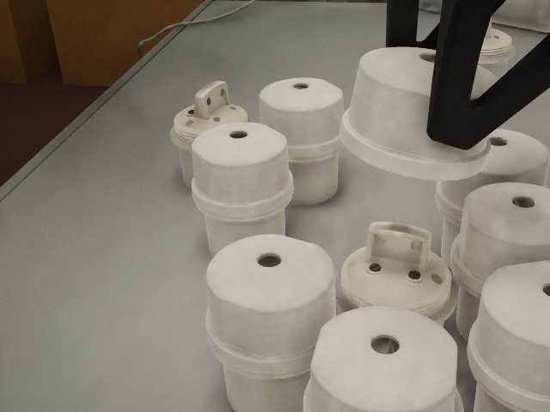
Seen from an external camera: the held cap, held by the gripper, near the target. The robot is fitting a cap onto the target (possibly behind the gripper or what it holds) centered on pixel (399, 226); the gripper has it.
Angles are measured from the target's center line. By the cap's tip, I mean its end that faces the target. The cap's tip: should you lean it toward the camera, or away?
away
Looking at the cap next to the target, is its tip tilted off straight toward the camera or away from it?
Its tip is tilted off toward the camera.
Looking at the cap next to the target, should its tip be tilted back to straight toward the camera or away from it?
Its tip should be tilted back away from the camera.
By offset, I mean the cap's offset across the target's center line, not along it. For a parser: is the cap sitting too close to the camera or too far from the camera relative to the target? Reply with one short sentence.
It is too close to the camera.
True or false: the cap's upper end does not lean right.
false
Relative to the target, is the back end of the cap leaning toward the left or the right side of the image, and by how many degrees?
Toward the right side, 9 degrees
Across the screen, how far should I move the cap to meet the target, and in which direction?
2.8 mm to the left
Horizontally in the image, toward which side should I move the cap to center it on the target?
The left.
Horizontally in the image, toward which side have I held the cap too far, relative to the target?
The right.
